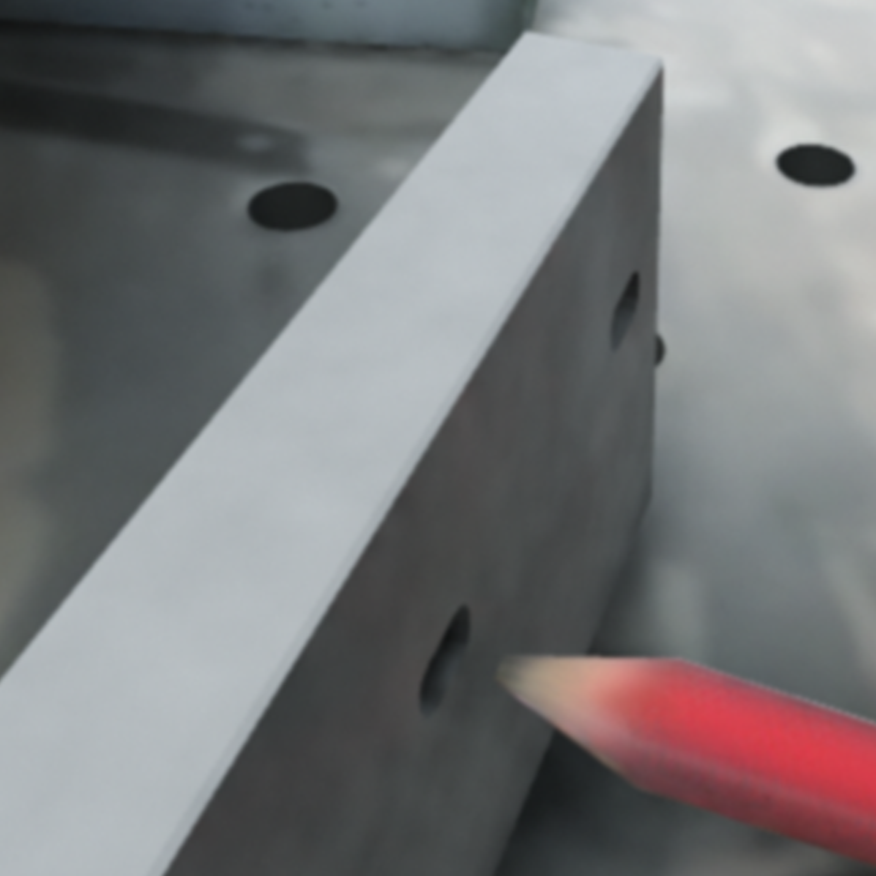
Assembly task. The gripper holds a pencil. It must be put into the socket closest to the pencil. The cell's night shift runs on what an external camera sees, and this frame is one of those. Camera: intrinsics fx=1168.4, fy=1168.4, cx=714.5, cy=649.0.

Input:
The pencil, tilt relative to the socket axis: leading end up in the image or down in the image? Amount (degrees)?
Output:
up, 4 deg
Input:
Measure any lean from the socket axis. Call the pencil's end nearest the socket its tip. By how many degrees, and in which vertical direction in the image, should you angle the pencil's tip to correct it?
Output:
4° down
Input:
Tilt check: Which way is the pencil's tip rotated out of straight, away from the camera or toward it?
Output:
The tip is rotated 5° toward the camera.
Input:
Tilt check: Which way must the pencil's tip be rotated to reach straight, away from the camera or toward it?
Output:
The tip must be rotated 5° away from the camera.
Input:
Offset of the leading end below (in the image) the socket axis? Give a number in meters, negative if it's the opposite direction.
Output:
-0.0005
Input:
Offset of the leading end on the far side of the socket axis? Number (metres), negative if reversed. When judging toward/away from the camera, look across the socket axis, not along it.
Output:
0.0059
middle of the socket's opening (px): (446, 661)
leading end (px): (499, 669)
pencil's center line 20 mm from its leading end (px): (711, 738)
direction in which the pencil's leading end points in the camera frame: [-0.95, -0.31, 0.02]
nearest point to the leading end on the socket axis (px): (479, 669)
